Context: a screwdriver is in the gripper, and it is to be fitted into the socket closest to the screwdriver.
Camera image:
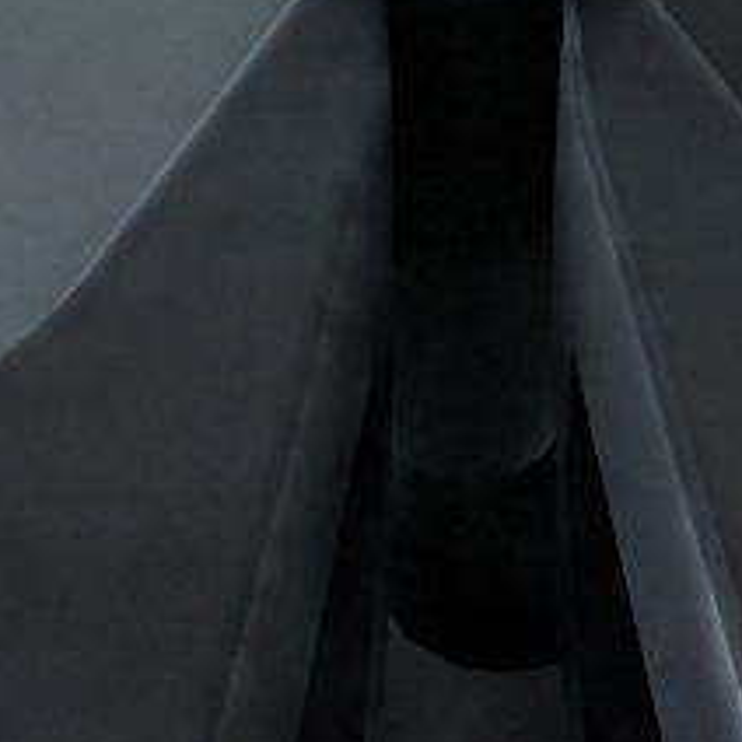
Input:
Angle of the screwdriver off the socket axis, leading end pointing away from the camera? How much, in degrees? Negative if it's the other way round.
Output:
1.0
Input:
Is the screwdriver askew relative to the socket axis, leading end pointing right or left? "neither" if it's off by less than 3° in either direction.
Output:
neither
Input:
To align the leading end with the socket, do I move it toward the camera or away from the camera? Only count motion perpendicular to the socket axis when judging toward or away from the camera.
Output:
Toward
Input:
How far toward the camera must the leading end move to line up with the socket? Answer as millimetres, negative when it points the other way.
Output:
6.3
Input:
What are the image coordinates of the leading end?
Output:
x=469, y=419
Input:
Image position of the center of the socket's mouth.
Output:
x=503, y=553
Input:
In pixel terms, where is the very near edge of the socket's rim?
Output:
x=503, y=674
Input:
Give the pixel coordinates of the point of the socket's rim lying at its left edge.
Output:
x=368, y=552
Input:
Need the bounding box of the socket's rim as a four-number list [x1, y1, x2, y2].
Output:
[368, 439, 639, 674]
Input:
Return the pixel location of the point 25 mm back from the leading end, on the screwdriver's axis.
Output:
x=472, y=95
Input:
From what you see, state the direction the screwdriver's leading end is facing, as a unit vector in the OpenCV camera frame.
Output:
[0.01, 0.56, 0.83]
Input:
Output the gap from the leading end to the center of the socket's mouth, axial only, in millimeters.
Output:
2.2 mm
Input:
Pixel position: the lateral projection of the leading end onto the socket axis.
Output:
x=503, y=530
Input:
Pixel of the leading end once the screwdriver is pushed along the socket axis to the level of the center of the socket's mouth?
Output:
x=469, y=443
